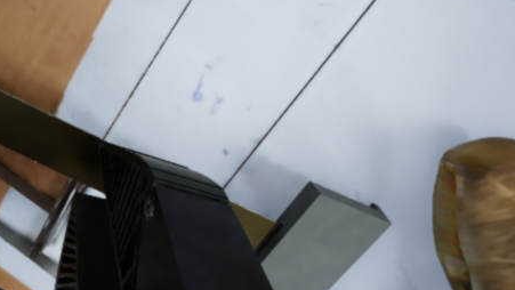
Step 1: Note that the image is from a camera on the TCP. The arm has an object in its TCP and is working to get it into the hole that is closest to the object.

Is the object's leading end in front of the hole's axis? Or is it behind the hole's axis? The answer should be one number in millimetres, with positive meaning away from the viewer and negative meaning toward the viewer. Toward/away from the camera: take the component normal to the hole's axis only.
0

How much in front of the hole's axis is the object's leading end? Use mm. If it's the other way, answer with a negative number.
0

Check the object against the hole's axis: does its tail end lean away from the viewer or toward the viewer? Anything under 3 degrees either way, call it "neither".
away

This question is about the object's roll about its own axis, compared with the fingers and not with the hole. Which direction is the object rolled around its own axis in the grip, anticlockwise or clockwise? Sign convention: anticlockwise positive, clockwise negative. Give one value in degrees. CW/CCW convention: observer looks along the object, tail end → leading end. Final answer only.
2

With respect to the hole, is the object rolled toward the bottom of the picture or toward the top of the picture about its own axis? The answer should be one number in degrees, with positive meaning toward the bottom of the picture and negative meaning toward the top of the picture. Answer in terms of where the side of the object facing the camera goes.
1

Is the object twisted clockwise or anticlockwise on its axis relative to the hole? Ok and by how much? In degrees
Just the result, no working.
clockwise, 1 degree

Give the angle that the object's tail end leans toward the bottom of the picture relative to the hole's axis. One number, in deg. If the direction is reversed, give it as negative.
-6

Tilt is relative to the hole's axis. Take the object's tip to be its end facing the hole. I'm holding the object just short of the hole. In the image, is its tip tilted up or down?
Down

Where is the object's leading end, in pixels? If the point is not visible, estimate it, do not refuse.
[261, 240]

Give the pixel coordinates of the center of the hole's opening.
[265, 243]

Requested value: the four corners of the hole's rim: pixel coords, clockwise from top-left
[281, 221], [283, 225], [250, 264], [248, 260]

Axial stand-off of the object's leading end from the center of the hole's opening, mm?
3 mm

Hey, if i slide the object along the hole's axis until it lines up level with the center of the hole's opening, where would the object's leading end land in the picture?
[265, 242]

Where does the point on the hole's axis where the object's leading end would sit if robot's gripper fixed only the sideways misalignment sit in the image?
[261, 241]
